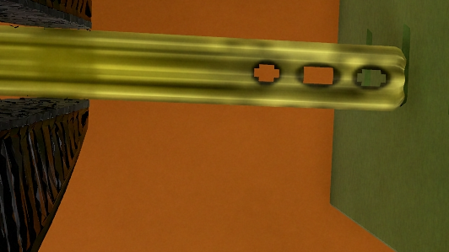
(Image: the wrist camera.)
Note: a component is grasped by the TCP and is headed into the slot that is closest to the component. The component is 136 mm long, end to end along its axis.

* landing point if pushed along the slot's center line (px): (416,80)
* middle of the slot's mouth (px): (404,65)
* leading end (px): (404,79)
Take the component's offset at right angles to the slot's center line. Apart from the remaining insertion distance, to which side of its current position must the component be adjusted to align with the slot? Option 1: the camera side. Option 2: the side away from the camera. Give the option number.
2
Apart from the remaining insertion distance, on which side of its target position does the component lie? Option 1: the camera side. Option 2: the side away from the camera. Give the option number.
1
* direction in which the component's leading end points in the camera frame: [0.97, 0.04, 0.22]
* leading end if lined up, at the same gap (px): (393,64)
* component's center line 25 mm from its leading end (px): (284,73)
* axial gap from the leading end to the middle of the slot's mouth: 2.6 mm
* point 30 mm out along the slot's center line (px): (267,57)
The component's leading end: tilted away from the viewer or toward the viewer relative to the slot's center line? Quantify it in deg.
toward, 2 degrees
